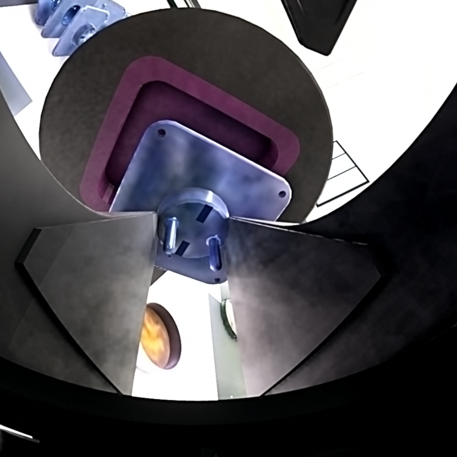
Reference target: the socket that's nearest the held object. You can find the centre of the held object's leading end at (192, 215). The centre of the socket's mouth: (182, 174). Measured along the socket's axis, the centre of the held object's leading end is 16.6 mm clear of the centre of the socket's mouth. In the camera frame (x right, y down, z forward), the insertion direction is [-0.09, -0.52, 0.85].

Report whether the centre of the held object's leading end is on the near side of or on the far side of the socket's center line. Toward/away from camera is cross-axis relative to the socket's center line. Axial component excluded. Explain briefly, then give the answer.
Leading end at (192, 215), socket at (182, 174)
Gap along the axis ≈ 16.6 mm
Pushed straight in, it lands at (193, 192)
Its miss has a component of 17.3 px to the far side
Scale that way ≈ 1.8 px/mm
Offset = 17.3 / 1.8 = 9.6 mm
Answer: far side
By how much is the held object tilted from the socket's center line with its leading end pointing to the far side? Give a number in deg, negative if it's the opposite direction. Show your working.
Leading end at (192, 215)
20 mm back along its center line: (192, 244)
If it were straight, that would be at (192, 249)
The difference has a component of 4.7 px to the near side
At about 1.84 px/mm, that's 4.7 / 1.84 = 2.6 mm
Its back end leans asin(2.6 / 20) = 7° that way, so its leading end points to the far side
Answer: +7
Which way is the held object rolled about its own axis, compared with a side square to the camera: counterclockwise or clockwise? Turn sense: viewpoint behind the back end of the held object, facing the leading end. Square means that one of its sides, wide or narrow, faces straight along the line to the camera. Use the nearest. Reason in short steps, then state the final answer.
Across its leading end, its midline runs from (121, 182) to (256, 241)
Square to the camera, that would run from (117, 213) to (267, 214)
So it's rolled about 27° clockwise
Answer: clockwise
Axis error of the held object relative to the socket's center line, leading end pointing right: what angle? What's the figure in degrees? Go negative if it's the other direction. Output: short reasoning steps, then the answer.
Leading end at (192, 215)
20 mm back along its center line: (192, 244)
If it were straight, that would be at (192, 249)
The difference has a component of 0.5 px right
At about 2.72 px/mm, that's 0.5 / 2.72 = 0.2 mm
Its back end leans asin(0.2 / 20) = 1° that way, so its leading end points left
Answer: -1
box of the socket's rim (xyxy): [92, 72, 286, 245]
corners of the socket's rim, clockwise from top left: (146, 72), (286, 148), (210, 245), (92, 196)
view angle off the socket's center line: 33°
